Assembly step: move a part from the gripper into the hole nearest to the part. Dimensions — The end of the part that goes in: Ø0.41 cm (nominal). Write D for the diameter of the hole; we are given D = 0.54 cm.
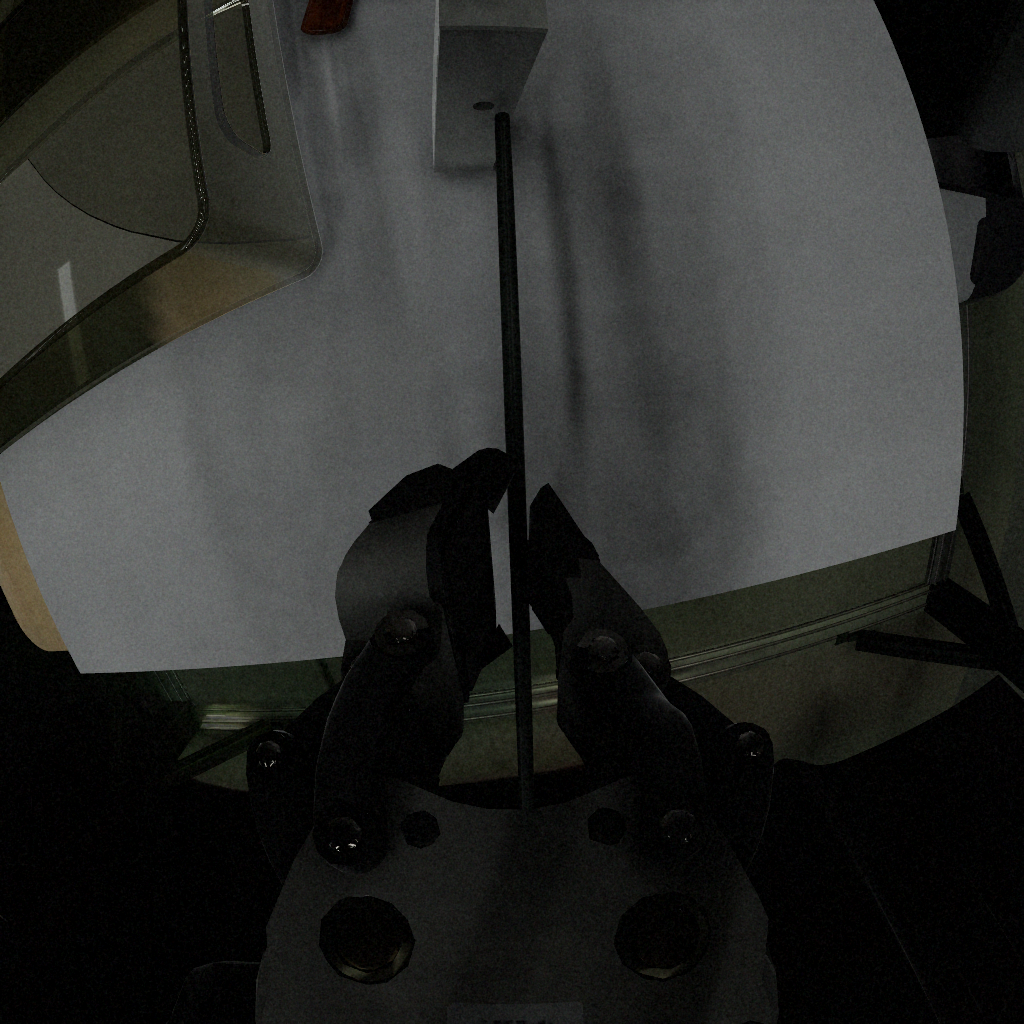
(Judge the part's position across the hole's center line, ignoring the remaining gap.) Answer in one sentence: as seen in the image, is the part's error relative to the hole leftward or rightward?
Its error is rightward.

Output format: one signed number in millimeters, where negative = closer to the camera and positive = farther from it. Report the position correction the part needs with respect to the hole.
-2.1

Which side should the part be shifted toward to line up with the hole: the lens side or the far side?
the lens side
